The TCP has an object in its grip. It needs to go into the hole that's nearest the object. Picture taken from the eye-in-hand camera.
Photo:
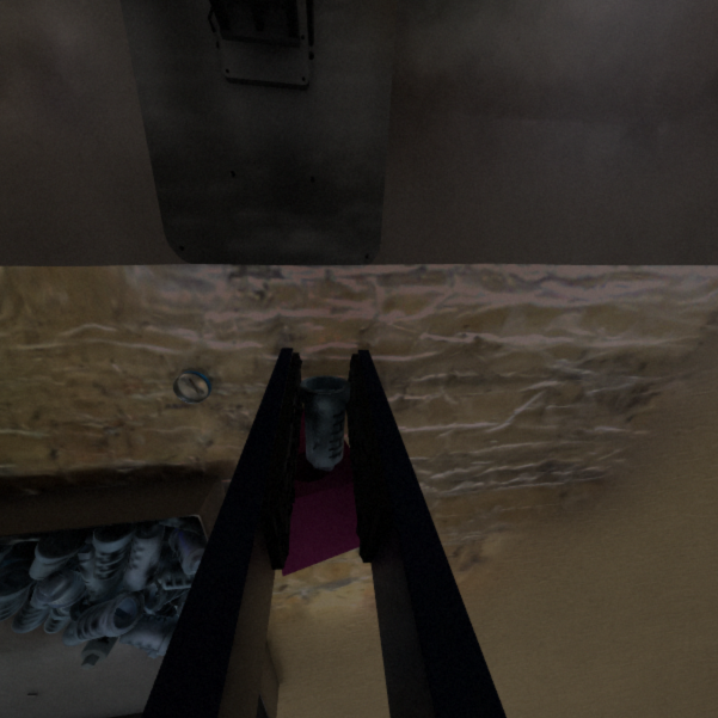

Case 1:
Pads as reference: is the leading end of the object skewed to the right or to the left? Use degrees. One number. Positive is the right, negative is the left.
1
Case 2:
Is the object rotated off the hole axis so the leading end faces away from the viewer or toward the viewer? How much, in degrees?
0 degrees
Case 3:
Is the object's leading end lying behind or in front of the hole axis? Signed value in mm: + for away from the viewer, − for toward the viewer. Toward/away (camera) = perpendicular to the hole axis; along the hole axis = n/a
-2.2
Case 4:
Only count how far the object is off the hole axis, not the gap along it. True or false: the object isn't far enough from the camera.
True
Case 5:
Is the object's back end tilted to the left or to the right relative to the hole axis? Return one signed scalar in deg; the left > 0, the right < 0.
-1
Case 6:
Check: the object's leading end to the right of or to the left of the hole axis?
right
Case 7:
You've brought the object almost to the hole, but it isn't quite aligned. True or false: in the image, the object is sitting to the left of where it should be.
False
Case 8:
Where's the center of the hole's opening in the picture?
(310, 465)
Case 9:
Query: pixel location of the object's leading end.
(324, 465)
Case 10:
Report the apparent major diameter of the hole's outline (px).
45
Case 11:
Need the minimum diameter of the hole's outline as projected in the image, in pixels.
30
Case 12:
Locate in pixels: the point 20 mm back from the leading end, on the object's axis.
(324, 418)
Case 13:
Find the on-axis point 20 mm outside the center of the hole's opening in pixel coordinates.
(308, 420)
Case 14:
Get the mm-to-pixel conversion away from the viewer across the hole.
1.8
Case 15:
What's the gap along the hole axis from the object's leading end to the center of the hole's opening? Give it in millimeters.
1.5 mm
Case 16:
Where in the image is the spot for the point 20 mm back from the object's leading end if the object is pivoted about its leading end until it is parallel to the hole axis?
(324, 418)
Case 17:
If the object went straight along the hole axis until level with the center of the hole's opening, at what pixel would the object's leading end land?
(324, 468)
